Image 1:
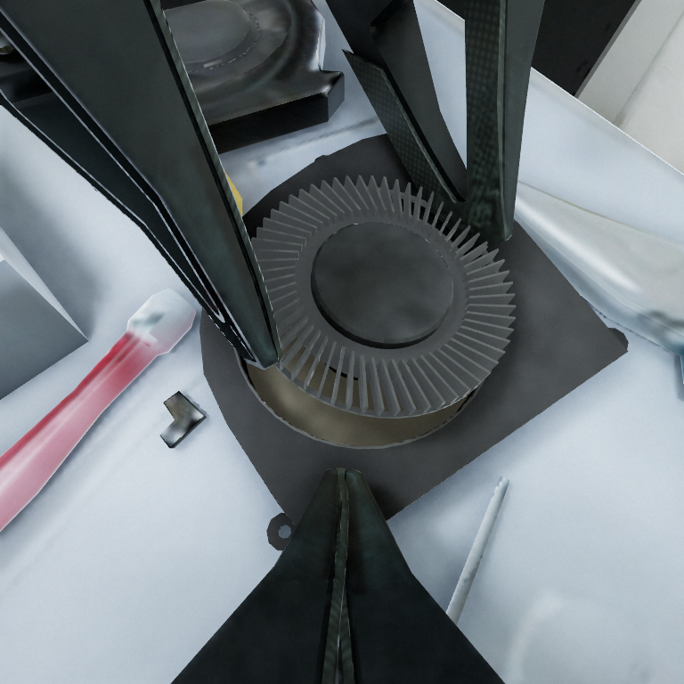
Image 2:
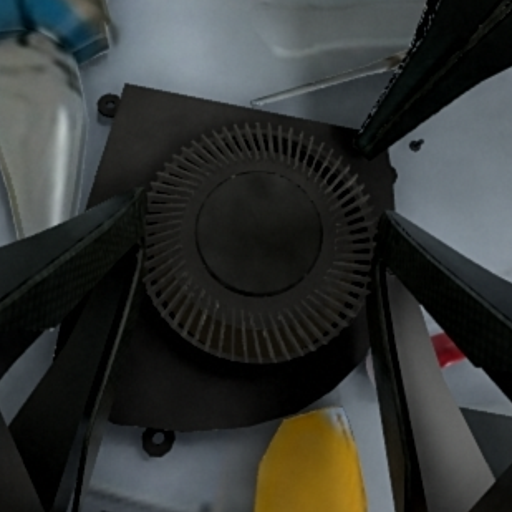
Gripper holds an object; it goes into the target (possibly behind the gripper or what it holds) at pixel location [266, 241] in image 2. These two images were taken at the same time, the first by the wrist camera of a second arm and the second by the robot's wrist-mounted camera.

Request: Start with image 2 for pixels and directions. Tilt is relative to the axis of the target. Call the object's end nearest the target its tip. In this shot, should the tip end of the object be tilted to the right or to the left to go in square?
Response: It should be tilted to the left.

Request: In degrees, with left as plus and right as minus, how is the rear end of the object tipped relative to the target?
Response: +9°

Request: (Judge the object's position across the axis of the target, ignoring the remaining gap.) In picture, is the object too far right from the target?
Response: No

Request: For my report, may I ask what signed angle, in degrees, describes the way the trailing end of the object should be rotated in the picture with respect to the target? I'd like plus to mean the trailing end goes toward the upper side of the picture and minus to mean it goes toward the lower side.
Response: -2°

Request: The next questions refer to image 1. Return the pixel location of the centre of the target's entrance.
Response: [363, 317]

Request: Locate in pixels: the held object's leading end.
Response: [379, 290]

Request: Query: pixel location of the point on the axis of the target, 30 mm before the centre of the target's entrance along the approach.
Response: [370, 244]

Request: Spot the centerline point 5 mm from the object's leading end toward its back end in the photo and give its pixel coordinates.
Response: [384, 277]

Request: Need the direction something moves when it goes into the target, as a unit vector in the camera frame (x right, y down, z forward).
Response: [0.00, 0.39, 0.92]

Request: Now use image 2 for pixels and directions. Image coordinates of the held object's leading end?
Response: [258, 234]

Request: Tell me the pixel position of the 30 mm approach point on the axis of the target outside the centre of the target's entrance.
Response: [300, 212]

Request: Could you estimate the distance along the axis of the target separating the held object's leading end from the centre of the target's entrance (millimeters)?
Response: 8.1 mm

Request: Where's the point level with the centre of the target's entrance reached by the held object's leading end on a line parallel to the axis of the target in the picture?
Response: [251, 241]

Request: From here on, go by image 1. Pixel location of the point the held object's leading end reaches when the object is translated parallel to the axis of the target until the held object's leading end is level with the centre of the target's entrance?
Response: [376, 306]
